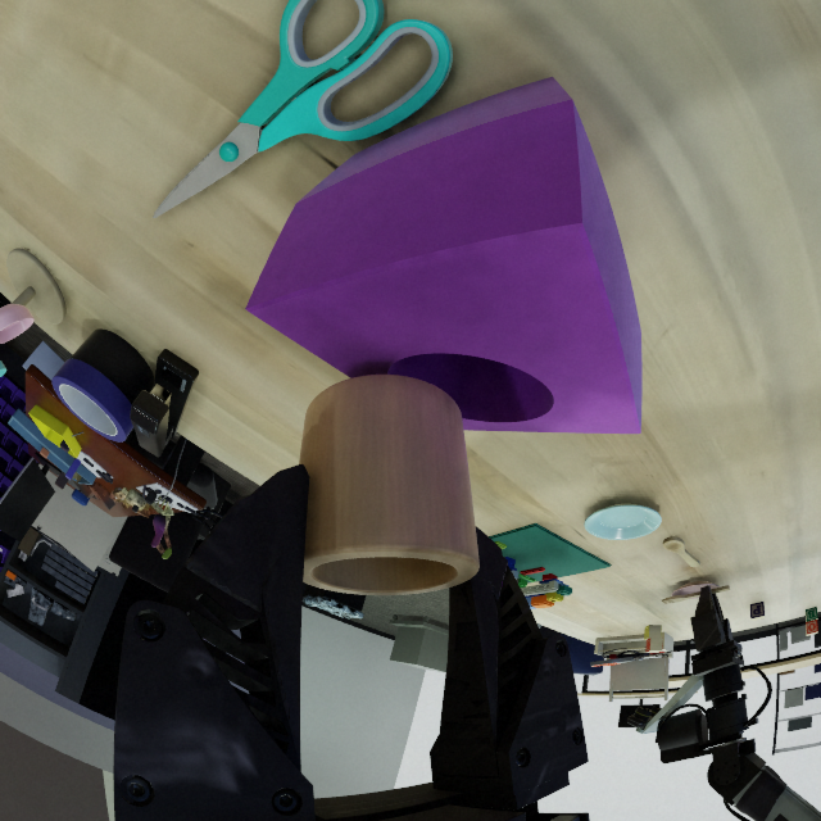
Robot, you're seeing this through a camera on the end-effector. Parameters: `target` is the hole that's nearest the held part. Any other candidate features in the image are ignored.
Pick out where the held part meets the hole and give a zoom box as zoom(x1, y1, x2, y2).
zoom(190, 250, 660, 720)
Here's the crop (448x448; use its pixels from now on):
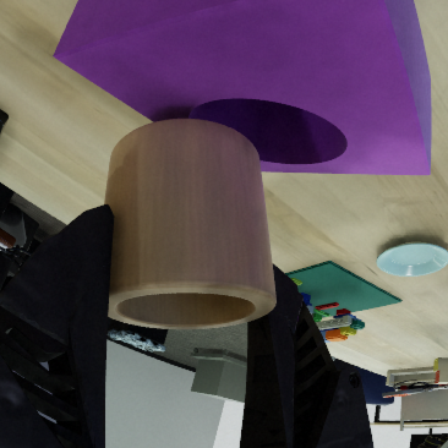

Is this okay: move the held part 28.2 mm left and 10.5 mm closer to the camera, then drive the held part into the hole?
Not yet. That move goes the wrong way. Swing the held part's tail end 13° left and 20° farther from the camera, pivoting on its leading end. Move the held part 28.2 mm right and 10.5 mm closer to the camera. Then guide it straight in.
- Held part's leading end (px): [184, 167]
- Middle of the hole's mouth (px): [266, 136]
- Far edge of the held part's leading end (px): [187, 204]
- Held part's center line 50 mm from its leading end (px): [185, 292]
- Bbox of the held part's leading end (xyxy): [110, 116, 259, 204]
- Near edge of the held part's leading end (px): [181, 116]
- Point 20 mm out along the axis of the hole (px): [257, 187]
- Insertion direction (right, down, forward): [0.22, -0.93, 0.30]
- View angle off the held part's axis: 55°
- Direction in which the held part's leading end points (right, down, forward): [-0.04, -0.80, 0.60]
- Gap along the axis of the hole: 15.7 mm
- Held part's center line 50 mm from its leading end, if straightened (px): [154, 293]
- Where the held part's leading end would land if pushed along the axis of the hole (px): [193, 130]
